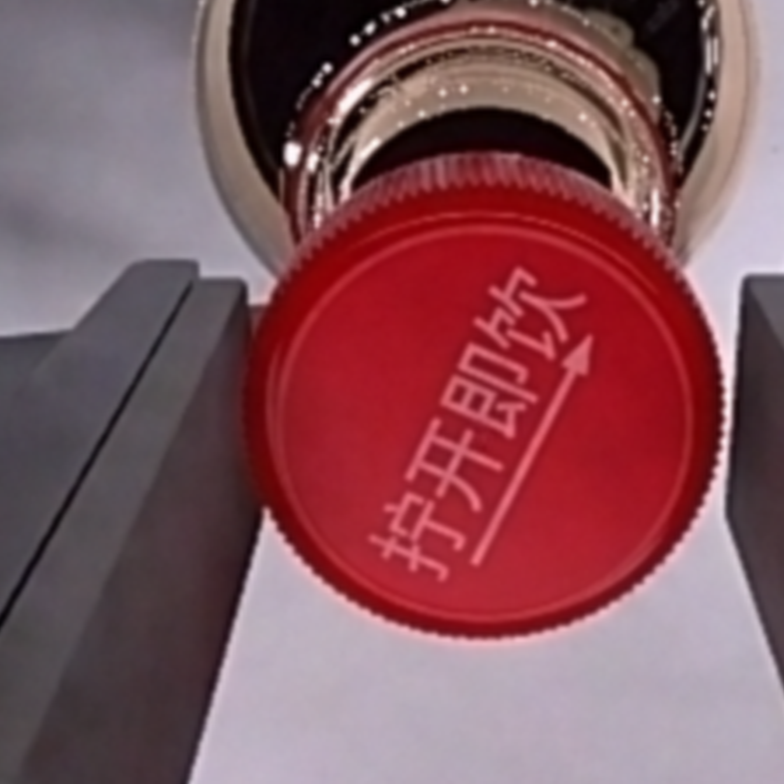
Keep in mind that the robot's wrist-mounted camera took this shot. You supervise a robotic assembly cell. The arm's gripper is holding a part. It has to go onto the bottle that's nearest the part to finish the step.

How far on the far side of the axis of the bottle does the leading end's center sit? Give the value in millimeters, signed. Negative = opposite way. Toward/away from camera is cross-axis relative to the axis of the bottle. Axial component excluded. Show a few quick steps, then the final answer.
Leading end at (481, 370), bottle at (484, 261)
Gap along the axis ≈ 5.6 mm
Pushed straight on, it lands at (481, 340)
Its miss has a component of 79.1 px further from the camera
Scale that way ≈ 13.24 px/mm
Offset = 79.1 / 13.24 = 6.0 mm
So: 6.0
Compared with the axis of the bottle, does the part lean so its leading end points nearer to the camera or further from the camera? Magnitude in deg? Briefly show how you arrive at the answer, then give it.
Leading end at (481, 370)
10 mm back along its center line: (483, 417)
If it were straight, that would be at (483, 432)
The difference has a component of 15.3 px nearer to the camera
At about 14.82 px/mm, that's 15.3 / 14.82 = 1.0 mm
Its tail end leans asin(1.0 / 10) = 6° that way, so its leading end points further from the camera
So: 6 deg further
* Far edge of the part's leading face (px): (489, 570)
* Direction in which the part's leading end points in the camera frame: [0.00, -0.28, 0.96]
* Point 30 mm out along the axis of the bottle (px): (492, 447)
